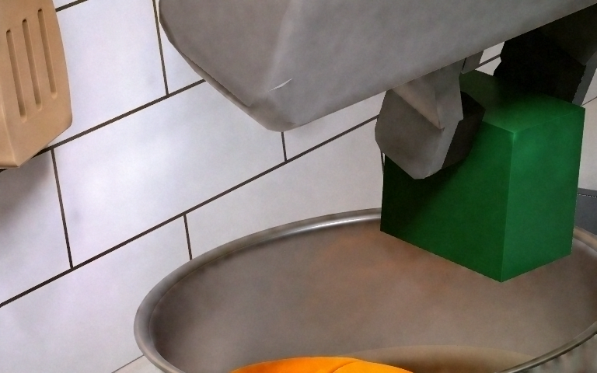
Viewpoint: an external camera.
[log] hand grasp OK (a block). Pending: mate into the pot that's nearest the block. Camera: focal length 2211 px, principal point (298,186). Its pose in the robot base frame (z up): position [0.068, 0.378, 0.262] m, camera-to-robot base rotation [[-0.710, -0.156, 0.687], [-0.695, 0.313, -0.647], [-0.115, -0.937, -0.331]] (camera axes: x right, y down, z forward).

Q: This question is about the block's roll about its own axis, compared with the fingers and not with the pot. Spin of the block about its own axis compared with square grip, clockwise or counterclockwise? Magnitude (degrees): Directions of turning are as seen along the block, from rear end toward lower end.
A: Counterclockwise, 1 degree
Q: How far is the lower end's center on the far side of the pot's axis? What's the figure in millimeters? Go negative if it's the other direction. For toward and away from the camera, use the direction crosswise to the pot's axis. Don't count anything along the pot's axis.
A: -5
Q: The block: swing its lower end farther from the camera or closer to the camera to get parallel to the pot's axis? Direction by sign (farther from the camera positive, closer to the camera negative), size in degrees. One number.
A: -3
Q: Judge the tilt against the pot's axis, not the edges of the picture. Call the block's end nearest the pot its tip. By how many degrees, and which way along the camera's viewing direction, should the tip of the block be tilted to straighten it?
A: 3° toward the camera
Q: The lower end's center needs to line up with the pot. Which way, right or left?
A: Left
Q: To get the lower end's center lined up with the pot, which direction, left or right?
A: Left
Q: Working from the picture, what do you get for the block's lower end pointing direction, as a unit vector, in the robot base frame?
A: [0.15, 0.08, -0.99]
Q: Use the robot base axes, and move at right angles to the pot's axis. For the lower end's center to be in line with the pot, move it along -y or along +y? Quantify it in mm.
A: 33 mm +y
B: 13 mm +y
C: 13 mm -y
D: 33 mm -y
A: B
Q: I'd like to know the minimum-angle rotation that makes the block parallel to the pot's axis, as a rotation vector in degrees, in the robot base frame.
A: [-4, 8, 0]
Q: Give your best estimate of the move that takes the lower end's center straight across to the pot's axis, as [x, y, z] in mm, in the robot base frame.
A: [21.0, 13.2, 0.0]
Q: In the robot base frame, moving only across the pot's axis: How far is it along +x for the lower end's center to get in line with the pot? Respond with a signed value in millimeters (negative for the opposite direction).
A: 21
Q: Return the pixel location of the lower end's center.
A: (474,242)
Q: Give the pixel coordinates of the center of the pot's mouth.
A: (378,292)
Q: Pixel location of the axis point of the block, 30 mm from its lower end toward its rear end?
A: (484,125)
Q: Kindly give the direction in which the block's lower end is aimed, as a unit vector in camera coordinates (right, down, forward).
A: [-0.04, 0.92, 0.38]
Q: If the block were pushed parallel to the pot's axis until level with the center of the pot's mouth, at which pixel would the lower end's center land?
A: (479,289)
